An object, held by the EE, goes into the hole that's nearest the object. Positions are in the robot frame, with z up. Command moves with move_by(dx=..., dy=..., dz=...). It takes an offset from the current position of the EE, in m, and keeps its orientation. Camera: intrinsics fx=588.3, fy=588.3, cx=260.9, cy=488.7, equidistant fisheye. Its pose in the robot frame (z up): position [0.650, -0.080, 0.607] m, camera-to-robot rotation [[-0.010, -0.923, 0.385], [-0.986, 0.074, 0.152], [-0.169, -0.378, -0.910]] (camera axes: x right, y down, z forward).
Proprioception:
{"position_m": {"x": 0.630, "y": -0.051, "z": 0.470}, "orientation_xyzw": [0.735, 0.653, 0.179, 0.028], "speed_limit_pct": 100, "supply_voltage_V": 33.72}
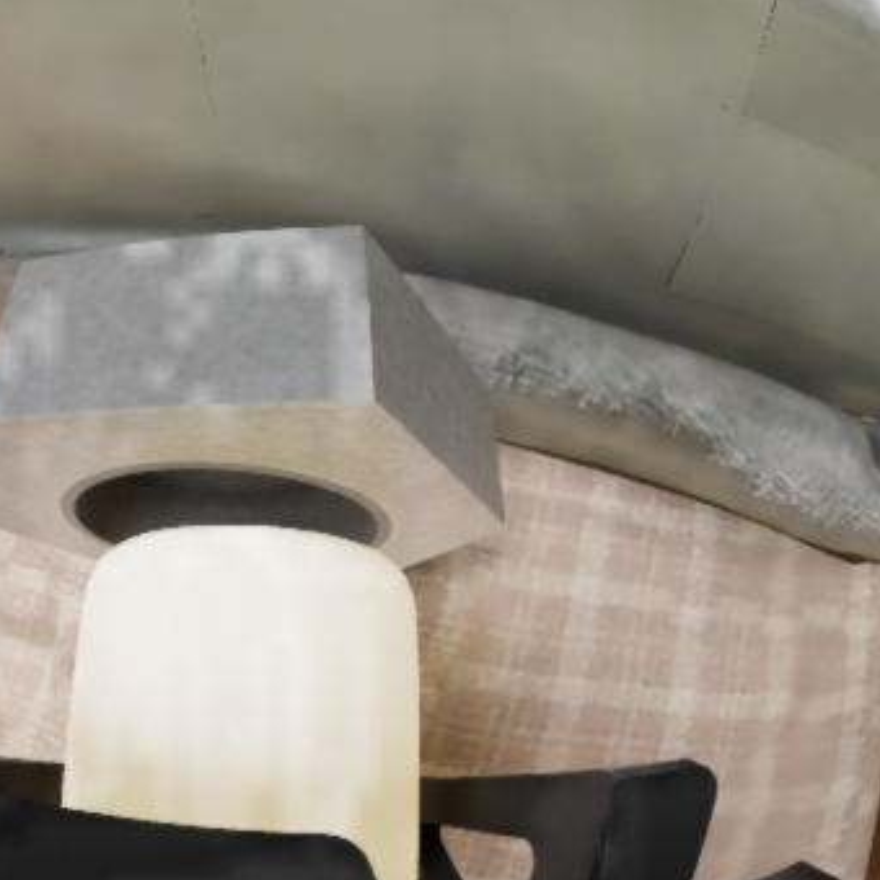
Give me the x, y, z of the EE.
{"x": 0.630, "y": -0.051, "z": 0.470}
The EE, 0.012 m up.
move_by(dx=0.000, dy=0.000, dz=0.012)
